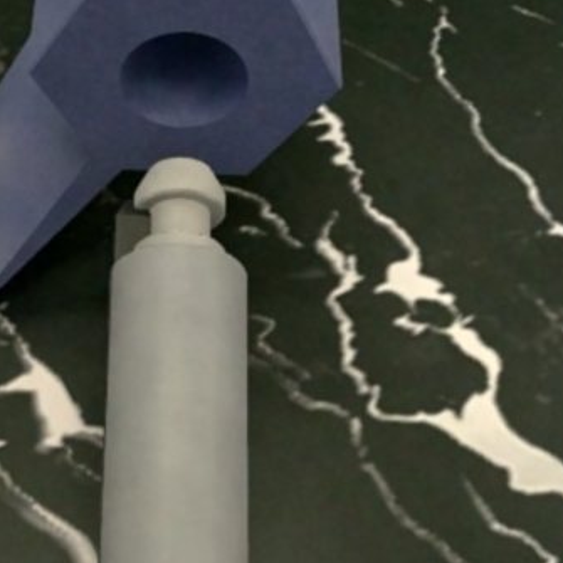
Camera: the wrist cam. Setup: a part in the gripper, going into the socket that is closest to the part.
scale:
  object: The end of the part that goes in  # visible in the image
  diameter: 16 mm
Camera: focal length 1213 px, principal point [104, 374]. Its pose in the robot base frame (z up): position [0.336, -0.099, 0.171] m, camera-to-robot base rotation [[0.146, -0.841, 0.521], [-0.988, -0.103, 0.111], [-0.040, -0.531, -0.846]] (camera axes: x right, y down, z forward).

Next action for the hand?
Tilt the part's rear end 9.2 degrees to the near side, pivoting on its leading end. Then guide it straight in.
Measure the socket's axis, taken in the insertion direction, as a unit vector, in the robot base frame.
[1.00, 0.09, 0.00]
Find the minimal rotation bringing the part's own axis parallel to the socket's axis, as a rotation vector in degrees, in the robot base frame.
[-1, 9, -1]
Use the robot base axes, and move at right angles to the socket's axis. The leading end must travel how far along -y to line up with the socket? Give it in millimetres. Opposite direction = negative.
0.0
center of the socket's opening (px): [183, 81]
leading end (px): [180, 173]
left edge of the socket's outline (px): [119, 80]
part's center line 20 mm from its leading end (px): [177, 321]
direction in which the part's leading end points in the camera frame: [0.04, -0.92, 0.39]
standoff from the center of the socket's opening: 15.4 mm
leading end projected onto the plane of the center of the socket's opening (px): [183, 83]
